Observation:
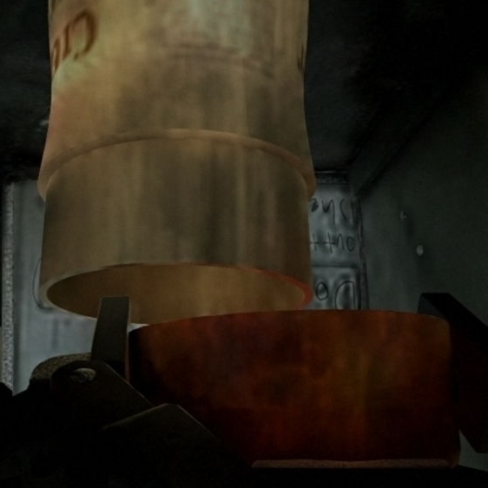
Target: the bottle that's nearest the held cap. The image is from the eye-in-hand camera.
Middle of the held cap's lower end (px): (279, 333)
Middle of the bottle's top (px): (174, 301)
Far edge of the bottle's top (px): (183, 327)
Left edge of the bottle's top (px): (41, 302)
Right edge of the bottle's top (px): (313, 300)
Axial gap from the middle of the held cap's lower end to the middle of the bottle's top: 9 mm
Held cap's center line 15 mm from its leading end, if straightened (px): (282, 396)
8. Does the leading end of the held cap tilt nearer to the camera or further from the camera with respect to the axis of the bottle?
Nearer
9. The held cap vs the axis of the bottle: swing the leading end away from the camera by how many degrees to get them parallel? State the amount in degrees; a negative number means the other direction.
4
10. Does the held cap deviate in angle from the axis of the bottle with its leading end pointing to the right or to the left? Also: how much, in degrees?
1° left
